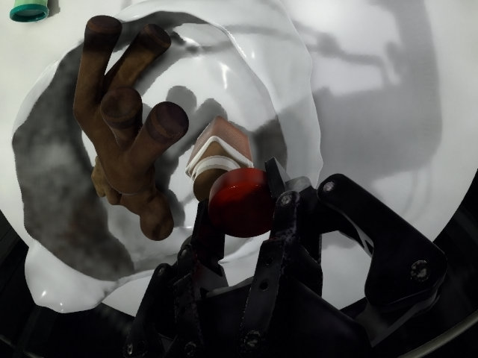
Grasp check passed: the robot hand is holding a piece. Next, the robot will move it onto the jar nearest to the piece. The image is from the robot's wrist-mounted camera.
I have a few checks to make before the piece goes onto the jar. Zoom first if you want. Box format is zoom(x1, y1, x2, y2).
zoom(140, 80, 350, 290)
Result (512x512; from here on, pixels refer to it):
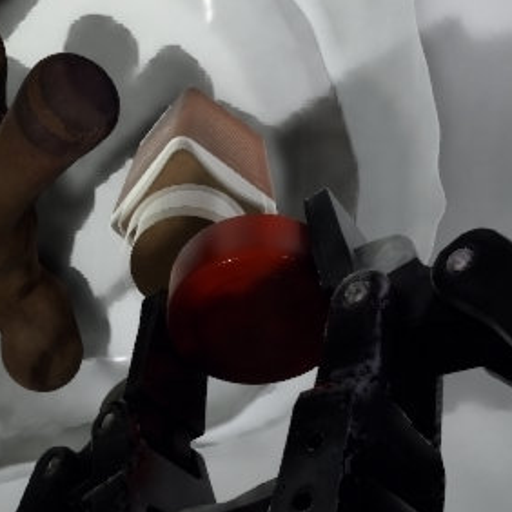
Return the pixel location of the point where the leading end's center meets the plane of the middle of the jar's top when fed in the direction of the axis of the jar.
[254, 257]
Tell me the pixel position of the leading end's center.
[256, 286]
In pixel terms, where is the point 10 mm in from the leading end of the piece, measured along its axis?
[258, 312]
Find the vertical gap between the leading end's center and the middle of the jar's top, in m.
0.0143
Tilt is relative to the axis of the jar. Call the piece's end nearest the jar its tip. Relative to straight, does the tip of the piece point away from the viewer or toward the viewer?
toward
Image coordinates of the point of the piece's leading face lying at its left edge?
[169, 284]
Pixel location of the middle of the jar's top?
[186, 267]
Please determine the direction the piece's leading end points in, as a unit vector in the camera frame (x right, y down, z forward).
[-0.02, -0.57, 0.82]
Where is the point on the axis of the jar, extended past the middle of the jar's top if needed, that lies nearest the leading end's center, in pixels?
[183, 297]
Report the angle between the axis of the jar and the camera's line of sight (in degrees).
32
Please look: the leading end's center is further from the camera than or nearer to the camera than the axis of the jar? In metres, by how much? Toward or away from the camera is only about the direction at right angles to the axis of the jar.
0.0039 m nearer
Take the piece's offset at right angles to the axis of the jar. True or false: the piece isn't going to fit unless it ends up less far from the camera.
False
